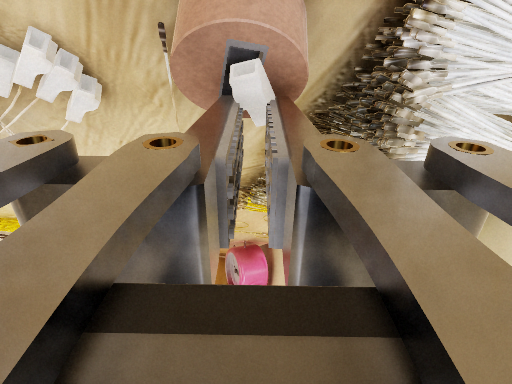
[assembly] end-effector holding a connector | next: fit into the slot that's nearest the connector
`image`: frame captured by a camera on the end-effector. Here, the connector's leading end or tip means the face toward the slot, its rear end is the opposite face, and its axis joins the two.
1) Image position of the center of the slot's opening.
(239, 80)

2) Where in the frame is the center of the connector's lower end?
(257, 88)

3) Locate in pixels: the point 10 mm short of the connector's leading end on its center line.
(257, 112)

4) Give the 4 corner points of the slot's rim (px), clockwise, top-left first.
(229, 45), (264, 52), (247, 106), (220, 102)

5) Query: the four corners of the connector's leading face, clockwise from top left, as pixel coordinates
(229, 64), (259, 56), (280, 108), (256, 112)

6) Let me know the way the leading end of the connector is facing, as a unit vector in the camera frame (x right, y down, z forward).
[0.02, -0.93, 0.35]

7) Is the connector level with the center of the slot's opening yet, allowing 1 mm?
Yes

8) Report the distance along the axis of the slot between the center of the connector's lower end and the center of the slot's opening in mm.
1 mm

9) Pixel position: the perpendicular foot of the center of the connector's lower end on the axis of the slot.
(239, 81)

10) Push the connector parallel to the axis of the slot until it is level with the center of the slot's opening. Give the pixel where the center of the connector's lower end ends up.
(257, 87)

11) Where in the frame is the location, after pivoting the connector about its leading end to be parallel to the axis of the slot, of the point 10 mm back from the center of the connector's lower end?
(257, 112)

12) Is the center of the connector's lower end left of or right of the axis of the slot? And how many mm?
6 mm right

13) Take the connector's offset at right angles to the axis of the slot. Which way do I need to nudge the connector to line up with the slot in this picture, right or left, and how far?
Left, 6 mm

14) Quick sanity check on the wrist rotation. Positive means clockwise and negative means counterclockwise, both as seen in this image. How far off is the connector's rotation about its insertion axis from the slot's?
-30.2°

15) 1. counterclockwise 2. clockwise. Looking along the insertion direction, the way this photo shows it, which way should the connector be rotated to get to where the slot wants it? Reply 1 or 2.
2

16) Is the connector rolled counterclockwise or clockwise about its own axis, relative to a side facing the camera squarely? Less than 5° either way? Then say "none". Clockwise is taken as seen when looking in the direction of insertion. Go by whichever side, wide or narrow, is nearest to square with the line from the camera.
Counterclockwise

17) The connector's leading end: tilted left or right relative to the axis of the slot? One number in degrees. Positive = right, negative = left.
-0.6

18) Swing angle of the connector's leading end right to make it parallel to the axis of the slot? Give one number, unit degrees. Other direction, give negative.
0.6

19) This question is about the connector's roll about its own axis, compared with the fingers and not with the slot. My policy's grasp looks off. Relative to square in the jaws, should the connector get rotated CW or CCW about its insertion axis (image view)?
CW

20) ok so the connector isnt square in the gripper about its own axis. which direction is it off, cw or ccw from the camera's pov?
ccw

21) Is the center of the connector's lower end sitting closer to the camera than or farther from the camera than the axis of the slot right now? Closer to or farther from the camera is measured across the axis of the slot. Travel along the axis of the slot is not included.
Farther

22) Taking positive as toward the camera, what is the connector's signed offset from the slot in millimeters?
-3 mm

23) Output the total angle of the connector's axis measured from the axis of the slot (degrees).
1.0
